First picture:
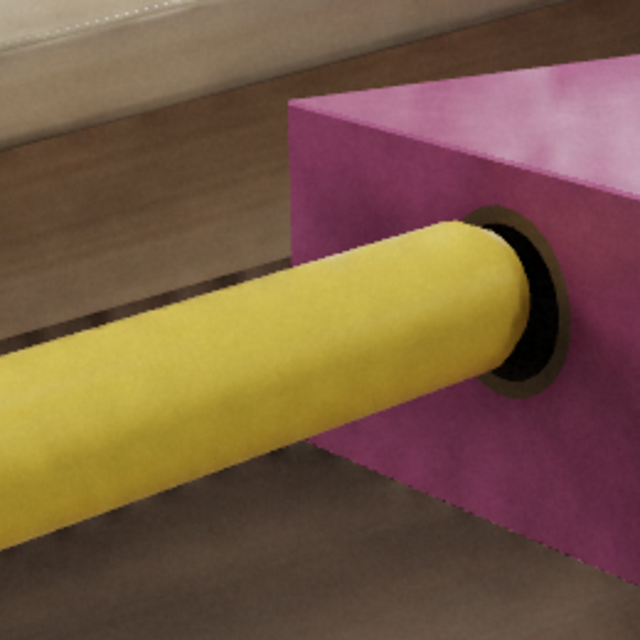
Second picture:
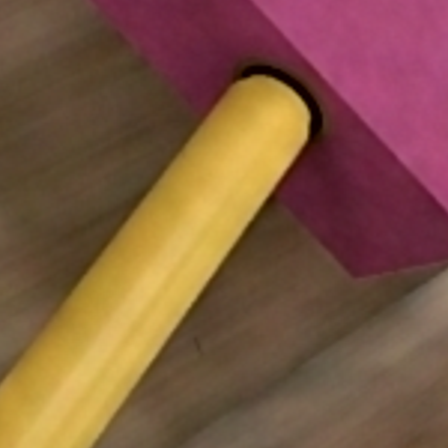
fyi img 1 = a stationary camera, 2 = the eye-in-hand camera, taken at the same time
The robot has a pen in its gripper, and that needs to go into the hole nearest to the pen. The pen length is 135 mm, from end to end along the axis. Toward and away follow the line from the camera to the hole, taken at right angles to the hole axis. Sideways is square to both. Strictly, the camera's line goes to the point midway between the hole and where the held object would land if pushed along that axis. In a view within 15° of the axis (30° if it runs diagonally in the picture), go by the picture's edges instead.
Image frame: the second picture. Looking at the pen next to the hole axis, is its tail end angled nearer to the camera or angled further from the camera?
Further
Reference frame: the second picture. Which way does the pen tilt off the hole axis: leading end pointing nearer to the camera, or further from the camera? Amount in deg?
Nearer, 5°
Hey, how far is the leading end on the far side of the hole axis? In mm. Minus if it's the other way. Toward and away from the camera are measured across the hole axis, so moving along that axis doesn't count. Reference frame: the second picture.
-1.8
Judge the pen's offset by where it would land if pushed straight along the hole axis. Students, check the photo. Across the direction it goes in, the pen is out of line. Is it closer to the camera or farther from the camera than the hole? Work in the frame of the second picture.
Closer
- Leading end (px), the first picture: (489, 287)
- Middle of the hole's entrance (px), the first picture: (504, 303)
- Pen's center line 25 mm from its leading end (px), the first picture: (282, 357)
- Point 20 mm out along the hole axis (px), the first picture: (335, 339)
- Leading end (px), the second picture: (278, 100)
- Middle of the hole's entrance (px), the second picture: (281, 101)
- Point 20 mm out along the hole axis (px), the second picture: (212, 189)
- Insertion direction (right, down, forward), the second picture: [0.54, -0.58, 0.60]
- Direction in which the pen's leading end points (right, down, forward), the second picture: [0.55, -0.65, 0.53]
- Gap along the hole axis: 1.2 mm
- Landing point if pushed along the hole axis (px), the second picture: (282, 95)
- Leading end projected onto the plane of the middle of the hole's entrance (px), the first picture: (499, 285)
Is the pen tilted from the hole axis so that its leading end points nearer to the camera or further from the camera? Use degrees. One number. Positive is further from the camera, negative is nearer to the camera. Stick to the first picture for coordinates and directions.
1
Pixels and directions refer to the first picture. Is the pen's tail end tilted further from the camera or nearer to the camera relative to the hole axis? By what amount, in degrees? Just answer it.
Nearer, 1°
